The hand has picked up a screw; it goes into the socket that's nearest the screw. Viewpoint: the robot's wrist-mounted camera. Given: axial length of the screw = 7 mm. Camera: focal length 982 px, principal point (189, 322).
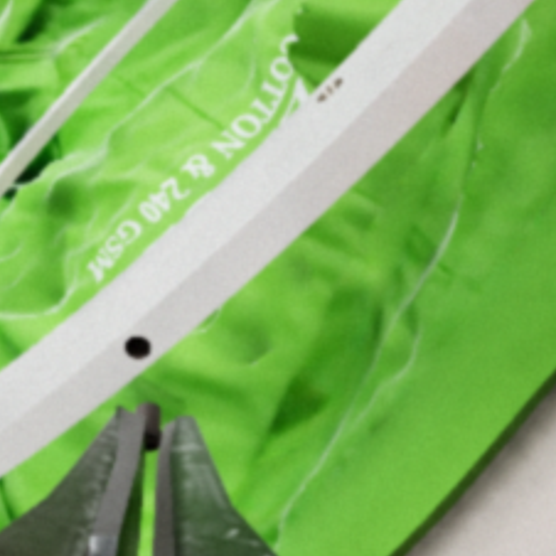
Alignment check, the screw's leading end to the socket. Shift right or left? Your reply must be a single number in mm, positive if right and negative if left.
-3.2
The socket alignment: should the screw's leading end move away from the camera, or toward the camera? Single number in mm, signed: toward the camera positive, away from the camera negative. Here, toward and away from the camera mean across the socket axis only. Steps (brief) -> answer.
Leading end at (148, 411), socket at (137, 347)
Gap along the axis ≈ 9.1 mm
Pushed straight in, it lands at (152, 380)
Its miss has a component of 30.2 px away from the camera
Scale that way ≈ 5.07 px/mm
Offset = 30.2 / 5.07 = 6.0 mm
So: 6.0
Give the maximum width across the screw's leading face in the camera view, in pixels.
26
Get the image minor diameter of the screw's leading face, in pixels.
18
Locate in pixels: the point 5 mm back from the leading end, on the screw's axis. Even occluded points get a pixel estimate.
(147, 433)
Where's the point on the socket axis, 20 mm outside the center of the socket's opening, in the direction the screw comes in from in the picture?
(126, 417)
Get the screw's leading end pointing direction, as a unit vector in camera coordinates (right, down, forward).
[-0.02, -0.63, 0.77]
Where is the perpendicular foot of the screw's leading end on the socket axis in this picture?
(132, 377)
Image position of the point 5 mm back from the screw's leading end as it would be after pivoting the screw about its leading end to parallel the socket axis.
(145, 429)
